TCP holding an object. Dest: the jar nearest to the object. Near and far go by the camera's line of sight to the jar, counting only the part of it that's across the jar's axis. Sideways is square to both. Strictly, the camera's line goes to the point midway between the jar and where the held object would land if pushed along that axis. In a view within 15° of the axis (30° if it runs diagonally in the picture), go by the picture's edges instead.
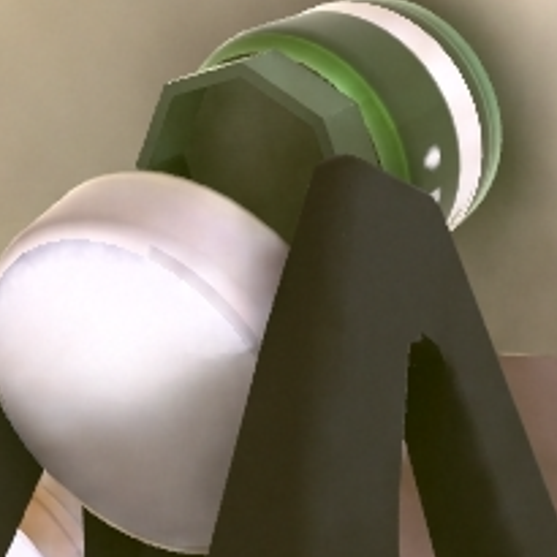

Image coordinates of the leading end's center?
x=187, y=334
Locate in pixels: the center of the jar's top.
x=240, y=192
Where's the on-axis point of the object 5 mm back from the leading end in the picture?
x=156, y=365
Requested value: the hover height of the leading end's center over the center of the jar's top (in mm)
16.9 mm
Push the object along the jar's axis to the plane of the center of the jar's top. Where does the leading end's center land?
x=295, y=270
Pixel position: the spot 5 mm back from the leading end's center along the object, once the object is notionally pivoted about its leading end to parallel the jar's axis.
x=150, y=356
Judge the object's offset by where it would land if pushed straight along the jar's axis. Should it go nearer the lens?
No
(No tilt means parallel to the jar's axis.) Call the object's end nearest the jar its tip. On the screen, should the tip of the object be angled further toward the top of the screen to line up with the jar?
No
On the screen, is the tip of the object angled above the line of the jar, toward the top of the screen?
Yes
